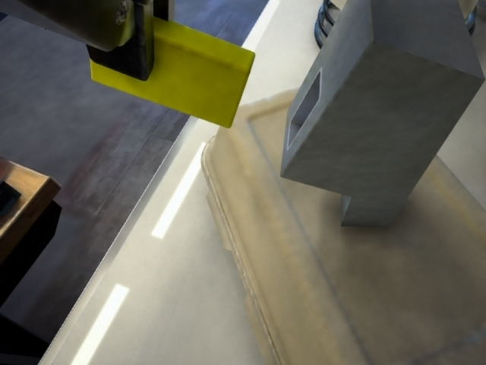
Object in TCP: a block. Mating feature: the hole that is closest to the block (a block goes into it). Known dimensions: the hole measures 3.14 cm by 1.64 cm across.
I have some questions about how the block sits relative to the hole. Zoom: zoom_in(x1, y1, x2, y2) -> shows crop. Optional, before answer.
zoom_in(110, 0, 350, 240)
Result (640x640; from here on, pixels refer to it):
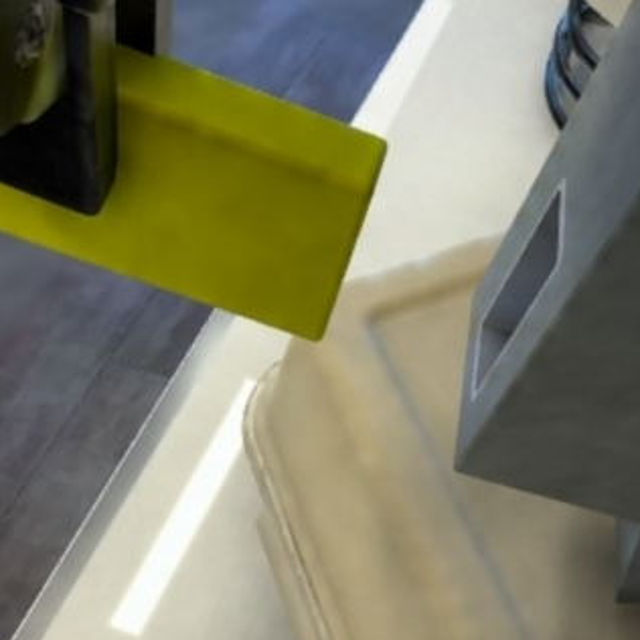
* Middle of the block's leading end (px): (354,247)
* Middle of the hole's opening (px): (514,297)
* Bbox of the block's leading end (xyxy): [319, 137, 391, 347]
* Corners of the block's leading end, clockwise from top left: (391,137), (374,190), (319,347), (337,293)
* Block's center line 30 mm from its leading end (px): (158,176)
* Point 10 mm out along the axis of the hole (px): (454,278)
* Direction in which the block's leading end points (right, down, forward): [0.94, 0.32, 0.10]
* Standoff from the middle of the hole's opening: 26.5 mm
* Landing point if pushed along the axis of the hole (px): (521,299)
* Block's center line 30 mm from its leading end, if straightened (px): (153,185)
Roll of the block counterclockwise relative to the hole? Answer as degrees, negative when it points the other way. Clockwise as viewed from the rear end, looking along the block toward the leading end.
7
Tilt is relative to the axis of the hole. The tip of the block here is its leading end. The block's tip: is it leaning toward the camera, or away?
toward
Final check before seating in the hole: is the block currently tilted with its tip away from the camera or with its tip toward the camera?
It is tilted with its tip 3° toward the camera.
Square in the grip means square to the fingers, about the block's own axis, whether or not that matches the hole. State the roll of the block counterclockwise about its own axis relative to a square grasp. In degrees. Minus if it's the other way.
17
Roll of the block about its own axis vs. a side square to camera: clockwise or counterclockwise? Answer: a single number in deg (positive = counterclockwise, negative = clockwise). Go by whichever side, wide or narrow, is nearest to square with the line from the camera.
-36
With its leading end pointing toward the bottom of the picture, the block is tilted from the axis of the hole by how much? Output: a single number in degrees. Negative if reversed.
3
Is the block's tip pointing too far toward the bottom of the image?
Yes
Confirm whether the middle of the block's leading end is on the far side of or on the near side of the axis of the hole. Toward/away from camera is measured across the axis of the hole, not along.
Near side
